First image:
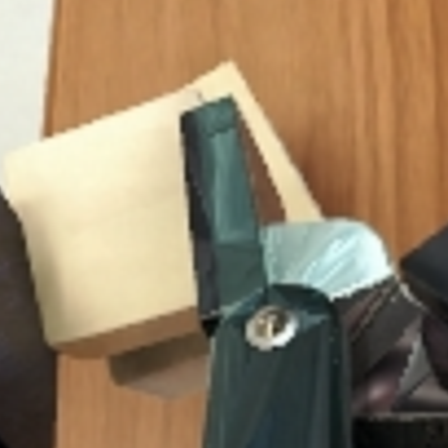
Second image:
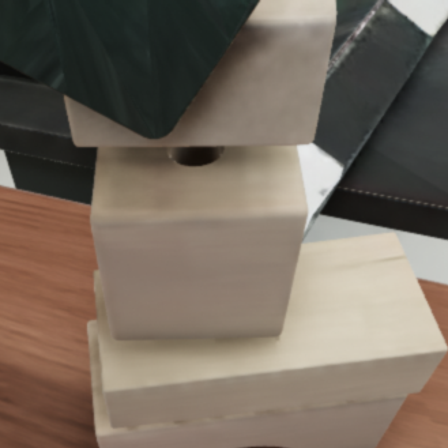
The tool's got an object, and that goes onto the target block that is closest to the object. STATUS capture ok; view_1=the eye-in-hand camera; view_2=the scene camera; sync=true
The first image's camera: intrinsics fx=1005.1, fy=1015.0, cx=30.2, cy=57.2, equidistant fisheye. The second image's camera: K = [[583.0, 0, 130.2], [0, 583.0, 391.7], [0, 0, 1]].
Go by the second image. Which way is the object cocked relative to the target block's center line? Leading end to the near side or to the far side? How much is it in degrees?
0°

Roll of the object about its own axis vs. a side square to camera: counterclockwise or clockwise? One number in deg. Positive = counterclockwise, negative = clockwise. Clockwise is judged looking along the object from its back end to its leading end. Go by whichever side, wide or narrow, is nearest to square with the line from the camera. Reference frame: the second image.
-3

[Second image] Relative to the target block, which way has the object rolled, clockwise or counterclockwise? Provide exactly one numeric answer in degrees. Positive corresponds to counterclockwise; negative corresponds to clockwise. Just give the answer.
-4

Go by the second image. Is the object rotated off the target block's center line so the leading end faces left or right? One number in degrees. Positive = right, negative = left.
0

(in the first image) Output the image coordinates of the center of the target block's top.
(170, 262)

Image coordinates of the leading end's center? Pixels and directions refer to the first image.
(150, 242)

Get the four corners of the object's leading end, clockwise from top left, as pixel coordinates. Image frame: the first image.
(40, 183), (222, 118), (274, 307), (76, 367)

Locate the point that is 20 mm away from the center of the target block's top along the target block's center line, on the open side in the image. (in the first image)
(127, 229)

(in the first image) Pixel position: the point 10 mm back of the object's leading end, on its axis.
(128, 224)

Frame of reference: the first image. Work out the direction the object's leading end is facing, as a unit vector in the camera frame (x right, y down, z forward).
[0.41, 0.40, 0.82]

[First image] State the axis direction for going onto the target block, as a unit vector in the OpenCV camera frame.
[0.42, 0.40, 0.82]

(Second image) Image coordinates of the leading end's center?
(197, 77)

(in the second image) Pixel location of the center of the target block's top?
(195, 147)

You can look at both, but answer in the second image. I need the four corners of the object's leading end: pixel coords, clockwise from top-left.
(104, 21), (304, 14), (315, 148), (73, 149)

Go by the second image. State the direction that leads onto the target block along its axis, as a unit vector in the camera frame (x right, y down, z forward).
[0.09, 0.52, 0.85]

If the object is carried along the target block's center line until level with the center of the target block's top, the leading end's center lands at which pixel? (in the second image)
(196, 149)

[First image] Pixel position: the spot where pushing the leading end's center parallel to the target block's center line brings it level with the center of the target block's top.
(173, 259)
